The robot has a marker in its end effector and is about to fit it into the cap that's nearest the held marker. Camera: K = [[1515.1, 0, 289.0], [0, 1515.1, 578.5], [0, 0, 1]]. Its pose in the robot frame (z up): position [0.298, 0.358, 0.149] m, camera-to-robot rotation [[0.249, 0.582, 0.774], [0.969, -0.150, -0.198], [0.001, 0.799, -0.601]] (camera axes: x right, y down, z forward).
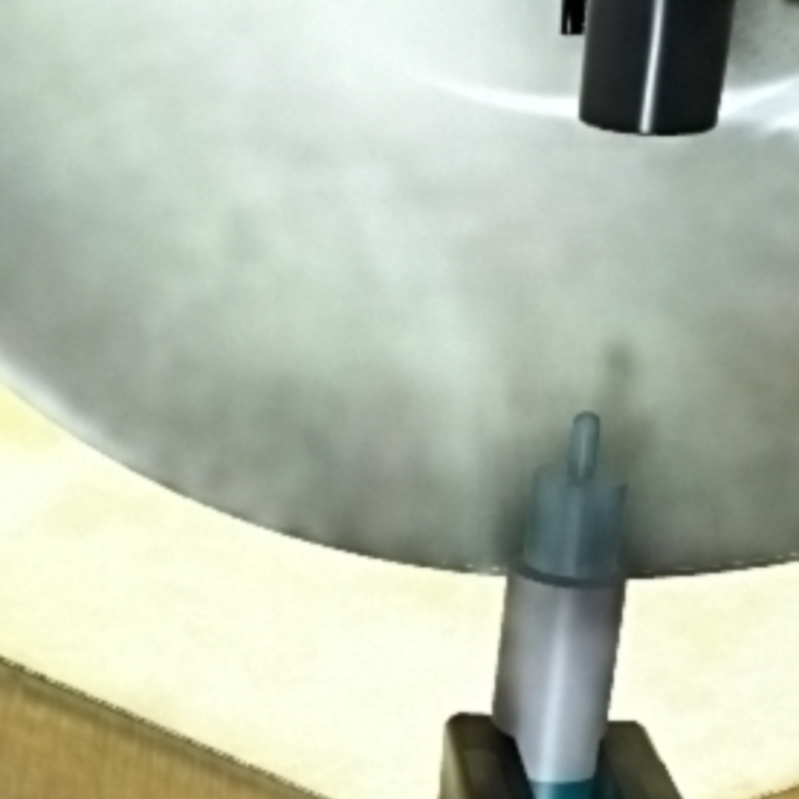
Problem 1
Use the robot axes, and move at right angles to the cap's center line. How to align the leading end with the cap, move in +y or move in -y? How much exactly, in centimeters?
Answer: +y, 0.21 cm
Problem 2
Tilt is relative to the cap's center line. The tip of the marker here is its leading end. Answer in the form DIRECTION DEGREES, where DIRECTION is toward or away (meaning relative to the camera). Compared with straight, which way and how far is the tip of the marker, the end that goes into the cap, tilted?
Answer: away 9
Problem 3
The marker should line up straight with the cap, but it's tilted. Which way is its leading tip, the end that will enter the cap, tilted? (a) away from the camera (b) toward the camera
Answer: a
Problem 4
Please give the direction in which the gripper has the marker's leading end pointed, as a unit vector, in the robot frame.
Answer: [-0.78, 0.26, -0.56]
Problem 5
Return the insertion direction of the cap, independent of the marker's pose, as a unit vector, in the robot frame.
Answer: [-0.87, 0.24, -0.44]
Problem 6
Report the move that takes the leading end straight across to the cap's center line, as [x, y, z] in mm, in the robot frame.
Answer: [-0.5, 2.1, 2.1]
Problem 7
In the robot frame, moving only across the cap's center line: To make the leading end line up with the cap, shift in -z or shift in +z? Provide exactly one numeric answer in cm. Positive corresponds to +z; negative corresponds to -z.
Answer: +0.21
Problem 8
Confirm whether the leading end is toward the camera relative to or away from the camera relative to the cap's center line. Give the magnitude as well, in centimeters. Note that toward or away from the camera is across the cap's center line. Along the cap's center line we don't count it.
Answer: away, 0.18 cm
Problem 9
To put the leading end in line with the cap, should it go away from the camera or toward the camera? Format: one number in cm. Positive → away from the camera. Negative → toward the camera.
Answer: -0.18
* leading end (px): [588, 411]
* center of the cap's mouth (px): [646, 122]
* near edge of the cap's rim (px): [645, 134]
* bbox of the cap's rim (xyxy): [585, 112, 708, 134]
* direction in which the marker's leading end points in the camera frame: [0.06, -0.95, -0.32]
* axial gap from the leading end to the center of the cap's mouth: 2.83 cm
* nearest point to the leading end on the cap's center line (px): [611, 419]
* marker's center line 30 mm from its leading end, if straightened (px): [559, 671]
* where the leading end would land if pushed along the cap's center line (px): [620, 117]
